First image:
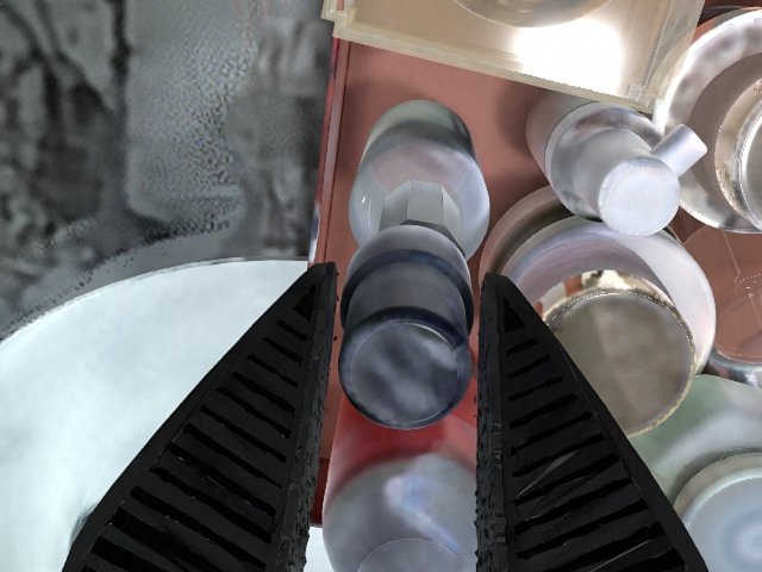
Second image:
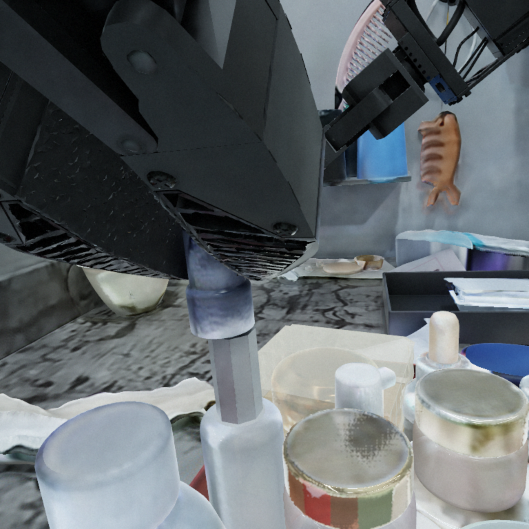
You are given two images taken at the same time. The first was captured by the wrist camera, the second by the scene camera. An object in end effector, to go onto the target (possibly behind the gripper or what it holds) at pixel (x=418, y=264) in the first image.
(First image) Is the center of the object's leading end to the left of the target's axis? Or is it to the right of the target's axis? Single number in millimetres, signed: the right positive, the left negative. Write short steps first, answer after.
Leading end at (408,284), target at (418,264)
Gap along the axis ≈ 2.6 mm
Pushed straight on, it lands at (408,279)
Its miss has a component of 9.5 px to the left
Scale that way ≈ 5.86 px/mm
Offset = 9.5 / 5.86 = 1.6 mm
Answer: -1.6
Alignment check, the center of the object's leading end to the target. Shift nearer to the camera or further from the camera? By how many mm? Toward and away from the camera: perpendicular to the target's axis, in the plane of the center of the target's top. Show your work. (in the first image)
The first image: leading end at (408,284), target at (418,264)
The second image: leading end at (222,325), target at (231,329)
Let g be the gap along the axis, d the offset away from the first image's camera, and s the offset to the right in the first image
s ≈ -1.6 mm
In the first image it looks 3.4 mm out along the axis: 0.31 g + 0.95 d + 0.02 s = 3.4
In the second image it looks 1.7 mm out along the axis: 0.92 g - 0.36 d - 0.14 s = 1.7
Solving: g = 2.7 mm, d = 2.7 mm
Answer: nearer, 2.7 mm
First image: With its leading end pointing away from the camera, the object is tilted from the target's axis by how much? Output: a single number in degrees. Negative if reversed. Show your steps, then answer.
Leading end at (408,284)
30 mm back along its center line: (405,358)
If it were straight, that would be at (404,356)
The difference has a component of 2.0 px further from the camera
At about 6.7 px/mm, that's 2.0 / 6.7 = 0.3 mm
Its rear end leans asin(0.3 / 30) = 1° that way, so its leading end points nearer to the camera
Answer: -1
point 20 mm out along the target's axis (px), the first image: (417,305)
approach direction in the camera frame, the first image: [0.04, -0.33, 0.94]
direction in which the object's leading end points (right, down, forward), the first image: [0.04, -0.34, 0.94]
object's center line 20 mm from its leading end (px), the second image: (216,266)
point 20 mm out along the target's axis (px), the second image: (224,271)
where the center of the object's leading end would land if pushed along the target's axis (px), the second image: (223,332)
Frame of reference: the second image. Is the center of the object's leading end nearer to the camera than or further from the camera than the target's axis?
nearer
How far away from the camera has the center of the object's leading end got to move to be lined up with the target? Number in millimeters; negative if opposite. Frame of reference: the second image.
2.0
